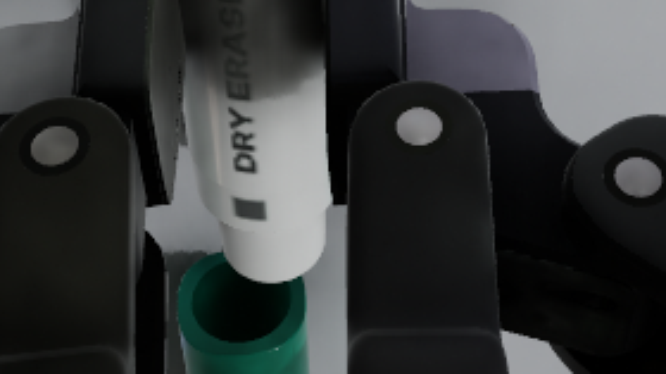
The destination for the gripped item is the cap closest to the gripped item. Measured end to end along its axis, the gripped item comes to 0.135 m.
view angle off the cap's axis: 34 degrees
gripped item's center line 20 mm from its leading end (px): (266, 143)
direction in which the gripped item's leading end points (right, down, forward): [-0.03, 0.73, 0.68]
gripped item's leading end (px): (274, 243)
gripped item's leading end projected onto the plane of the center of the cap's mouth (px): (281, 344)
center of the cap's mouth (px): (241, 299)

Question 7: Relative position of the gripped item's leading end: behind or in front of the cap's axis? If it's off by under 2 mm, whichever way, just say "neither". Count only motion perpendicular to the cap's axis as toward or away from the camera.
in front

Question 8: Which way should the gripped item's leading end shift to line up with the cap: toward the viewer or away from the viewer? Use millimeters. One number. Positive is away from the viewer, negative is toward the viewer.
8.1
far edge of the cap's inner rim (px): (238, 258)

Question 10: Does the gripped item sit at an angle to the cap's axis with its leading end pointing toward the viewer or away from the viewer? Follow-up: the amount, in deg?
0 degrees
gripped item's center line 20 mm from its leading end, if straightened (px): (266, 143)
